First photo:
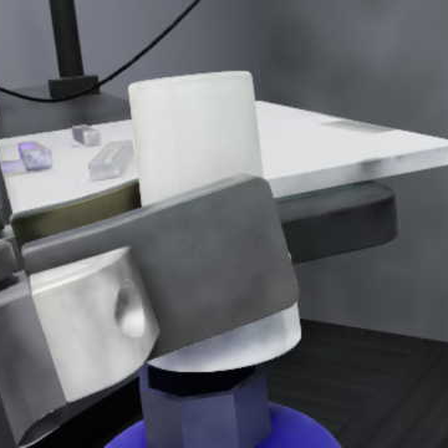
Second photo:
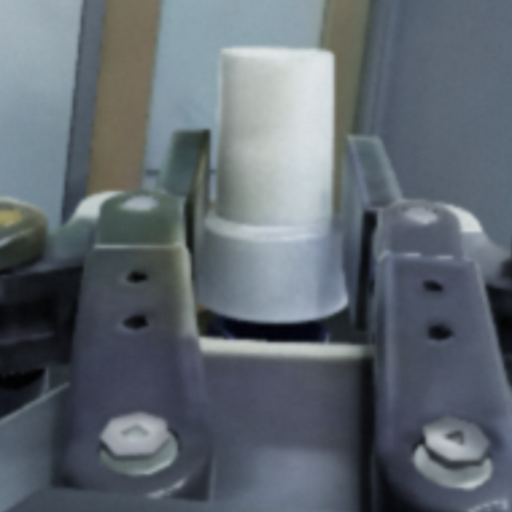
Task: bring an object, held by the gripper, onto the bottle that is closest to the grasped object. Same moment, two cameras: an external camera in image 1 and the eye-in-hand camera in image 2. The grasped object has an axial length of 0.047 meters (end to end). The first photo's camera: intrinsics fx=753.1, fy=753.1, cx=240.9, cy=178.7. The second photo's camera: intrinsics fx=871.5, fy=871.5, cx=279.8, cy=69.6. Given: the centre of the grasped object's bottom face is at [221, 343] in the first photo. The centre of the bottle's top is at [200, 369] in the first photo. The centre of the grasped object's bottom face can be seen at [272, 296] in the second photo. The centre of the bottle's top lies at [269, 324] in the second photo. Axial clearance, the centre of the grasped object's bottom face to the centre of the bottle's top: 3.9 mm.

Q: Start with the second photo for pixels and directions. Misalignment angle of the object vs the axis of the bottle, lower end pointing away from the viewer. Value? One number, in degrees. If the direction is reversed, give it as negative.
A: -1
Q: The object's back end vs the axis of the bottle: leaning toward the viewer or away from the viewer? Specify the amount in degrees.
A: Away, 1 degree
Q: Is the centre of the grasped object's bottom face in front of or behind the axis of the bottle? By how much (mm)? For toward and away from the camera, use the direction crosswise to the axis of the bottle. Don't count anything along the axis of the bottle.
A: Behind, 4.2 mm
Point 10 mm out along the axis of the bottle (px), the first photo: [194, 316]
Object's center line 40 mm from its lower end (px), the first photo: [195, 118]
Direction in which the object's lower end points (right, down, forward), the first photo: [0.11, 0.99, 0.09]
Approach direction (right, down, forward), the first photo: [0.10, 0.98, 0.20]
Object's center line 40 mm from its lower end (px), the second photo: [276, 88]
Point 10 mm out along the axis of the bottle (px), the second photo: [276, 273]
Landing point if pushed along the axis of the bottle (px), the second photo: [269, 316]
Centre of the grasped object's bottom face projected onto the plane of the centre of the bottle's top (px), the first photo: [223, 363]
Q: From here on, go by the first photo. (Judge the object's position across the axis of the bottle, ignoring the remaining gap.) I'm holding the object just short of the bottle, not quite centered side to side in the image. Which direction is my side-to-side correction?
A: Leftward.
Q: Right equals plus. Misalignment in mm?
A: 4.0 mm
